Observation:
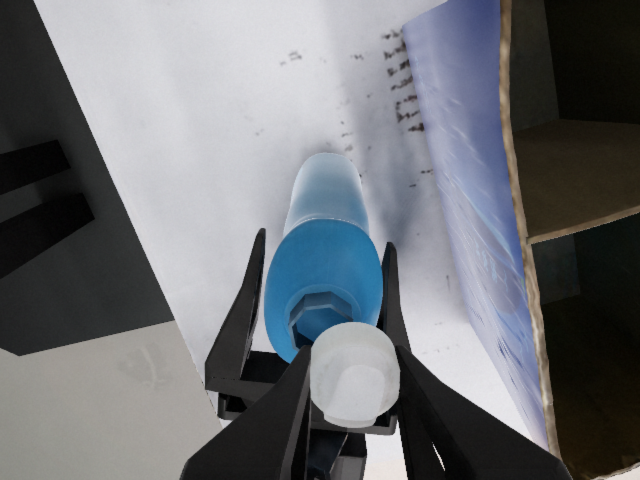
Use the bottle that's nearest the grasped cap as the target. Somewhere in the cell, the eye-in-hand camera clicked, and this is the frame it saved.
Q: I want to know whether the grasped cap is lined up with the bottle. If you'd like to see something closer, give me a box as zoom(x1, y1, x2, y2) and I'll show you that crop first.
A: zoom(220, 240, 460, 480)
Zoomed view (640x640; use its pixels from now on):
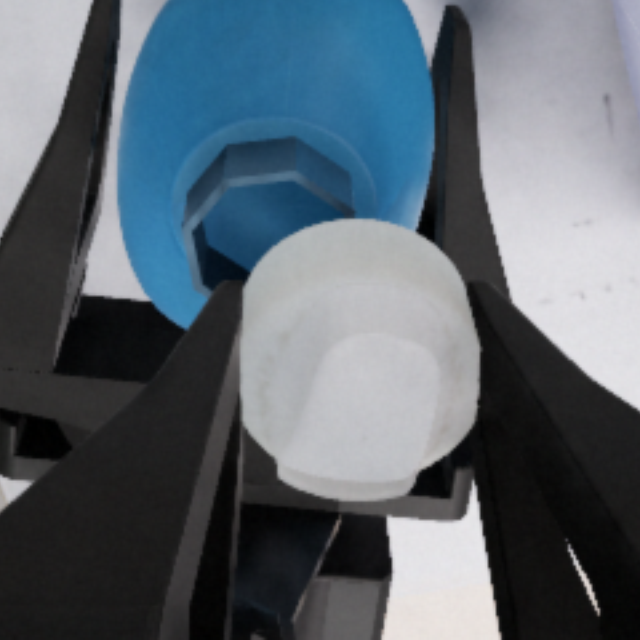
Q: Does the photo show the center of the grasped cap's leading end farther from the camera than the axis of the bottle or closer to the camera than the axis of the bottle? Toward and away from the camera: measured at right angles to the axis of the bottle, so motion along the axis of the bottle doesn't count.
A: Farther
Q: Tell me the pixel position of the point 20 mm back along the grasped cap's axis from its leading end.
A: (362, 419)
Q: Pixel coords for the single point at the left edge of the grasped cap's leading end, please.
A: (239, 319)
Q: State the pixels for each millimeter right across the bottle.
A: 6.9
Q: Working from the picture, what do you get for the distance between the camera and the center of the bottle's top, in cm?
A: 17.3 cm
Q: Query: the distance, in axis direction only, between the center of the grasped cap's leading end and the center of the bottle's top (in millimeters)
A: 9.1 mm
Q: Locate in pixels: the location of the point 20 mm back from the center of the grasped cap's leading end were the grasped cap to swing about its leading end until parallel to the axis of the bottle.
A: (361, 417)
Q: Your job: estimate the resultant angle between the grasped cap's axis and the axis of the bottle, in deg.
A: 1°
